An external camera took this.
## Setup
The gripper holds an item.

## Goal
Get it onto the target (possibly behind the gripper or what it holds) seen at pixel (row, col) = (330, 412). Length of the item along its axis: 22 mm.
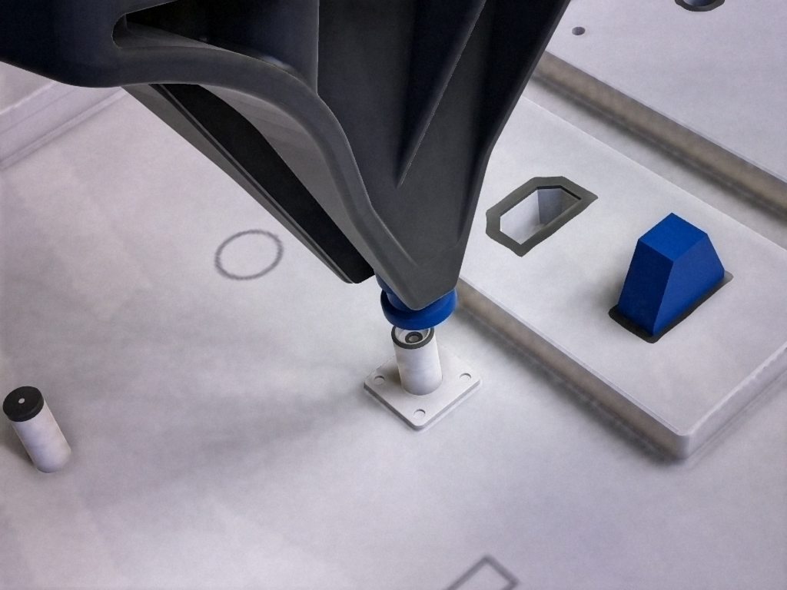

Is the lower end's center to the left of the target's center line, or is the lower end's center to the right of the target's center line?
right

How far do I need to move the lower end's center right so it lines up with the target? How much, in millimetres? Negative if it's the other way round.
-2
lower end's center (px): [420, 303]

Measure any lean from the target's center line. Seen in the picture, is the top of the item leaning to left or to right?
left

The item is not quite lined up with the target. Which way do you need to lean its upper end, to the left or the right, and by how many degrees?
To the right, 3°
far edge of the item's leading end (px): [415, 277]

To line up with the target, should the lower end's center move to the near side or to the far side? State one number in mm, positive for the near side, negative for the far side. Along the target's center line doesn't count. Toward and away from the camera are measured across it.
-4

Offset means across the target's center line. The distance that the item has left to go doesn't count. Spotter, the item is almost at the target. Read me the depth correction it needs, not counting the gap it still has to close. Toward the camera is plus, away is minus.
-4 mm
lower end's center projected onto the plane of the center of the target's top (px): [427, 344]
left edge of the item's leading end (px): [383, 312]
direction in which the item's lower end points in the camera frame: [0.19, 0.67, 0.72]
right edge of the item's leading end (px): [456, 295]
